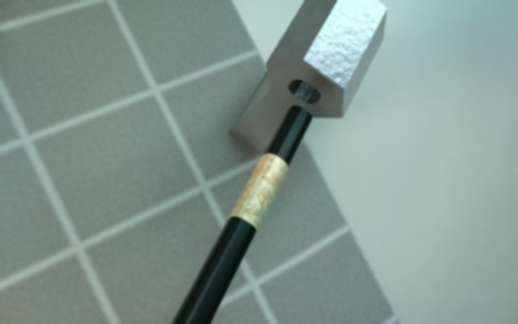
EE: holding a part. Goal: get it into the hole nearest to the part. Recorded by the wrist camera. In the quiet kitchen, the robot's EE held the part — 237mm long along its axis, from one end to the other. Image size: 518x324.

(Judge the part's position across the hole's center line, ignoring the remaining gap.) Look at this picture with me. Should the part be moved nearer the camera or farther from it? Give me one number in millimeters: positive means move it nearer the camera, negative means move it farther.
+2 mm
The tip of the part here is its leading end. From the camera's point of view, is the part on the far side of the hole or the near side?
The far side
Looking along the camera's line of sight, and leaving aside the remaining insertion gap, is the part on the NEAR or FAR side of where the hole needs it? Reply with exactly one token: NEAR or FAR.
FAR
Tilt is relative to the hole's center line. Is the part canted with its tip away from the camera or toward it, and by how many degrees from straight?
Tip away from the camera, 10°
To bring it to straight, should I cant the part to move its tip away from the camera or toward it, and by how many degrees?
Tip toward the camera, 10°
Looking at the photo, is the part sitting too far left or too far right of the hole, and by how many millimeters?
Too far right, 2 mm
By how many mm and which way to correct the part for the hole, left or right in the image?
2 mm left
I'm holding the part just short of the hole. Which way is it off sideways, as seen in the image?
Right.
